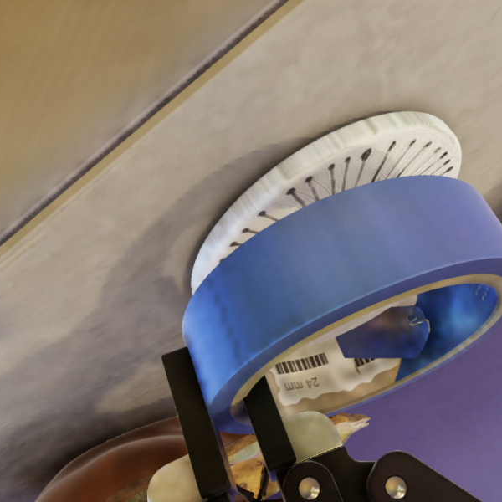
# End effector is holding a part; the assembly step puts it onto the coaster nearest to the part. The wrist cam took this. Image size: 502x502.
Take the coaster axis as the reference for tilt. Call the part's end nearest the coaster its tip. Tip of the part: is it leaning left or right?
Right.
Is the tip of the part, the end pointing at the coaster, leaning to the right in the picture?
Yes
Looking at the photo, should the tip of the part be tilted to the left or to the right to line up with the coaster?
To the left.
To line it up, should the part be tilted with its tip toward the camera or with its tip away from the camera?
Tilt it 6° with its tip toward the camera.
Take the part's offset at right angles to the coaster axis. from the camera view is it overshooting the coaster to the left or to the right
to the left
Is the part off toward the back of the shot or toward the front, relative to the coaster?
Toward the front
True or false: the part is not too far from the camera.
True
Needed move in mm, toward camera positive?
-20.3 mm
